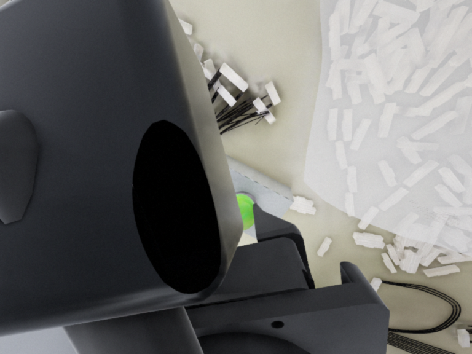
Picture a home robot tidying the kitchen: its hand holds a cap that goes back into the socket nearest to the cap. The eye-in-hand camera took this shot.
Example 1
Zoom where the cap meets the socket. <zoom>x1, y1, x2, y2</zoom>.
<zoom>200, 150, 300, 250</zoom>
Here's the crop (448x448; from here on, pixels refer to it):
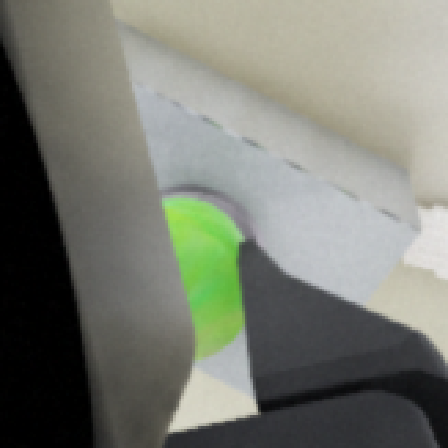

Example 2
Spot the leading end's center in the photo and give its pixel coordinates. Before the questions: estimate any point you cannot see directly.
(180, 258)

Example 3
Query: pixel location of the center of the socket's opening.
(194, 247)

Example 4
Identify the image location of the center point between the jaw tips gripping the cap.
(182, 282)

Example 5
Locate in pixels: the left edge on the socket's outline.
(135, 228)

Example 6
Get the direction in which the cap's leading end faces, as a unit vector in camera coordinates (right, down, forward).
[0.07, -0.24, 0.97]

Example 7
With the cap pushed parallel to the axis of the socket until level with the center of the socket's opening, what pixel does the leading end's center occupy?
(193, 220)

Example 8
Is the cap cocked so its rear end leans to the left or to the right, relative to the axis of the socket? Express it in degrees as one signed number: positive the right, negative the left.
5.1

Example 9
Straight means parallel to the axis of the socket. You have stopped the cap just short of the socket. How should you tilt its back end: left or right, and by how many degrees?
Left, 5.1°

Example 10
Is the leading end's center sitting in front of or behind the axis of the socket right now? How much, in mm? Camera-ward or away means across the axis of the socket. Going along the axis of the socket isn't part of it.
In front, 7.4 mm

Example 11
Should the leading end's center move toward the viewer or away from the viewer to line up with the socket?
Away

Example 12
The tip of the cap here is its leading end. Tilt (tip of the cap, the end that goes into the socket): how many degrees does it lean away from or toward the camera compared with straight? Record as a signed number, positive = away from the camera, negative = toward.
10.0°

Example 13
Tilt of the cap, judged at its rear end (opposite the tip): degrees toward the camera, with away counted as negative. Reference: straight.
10.0°
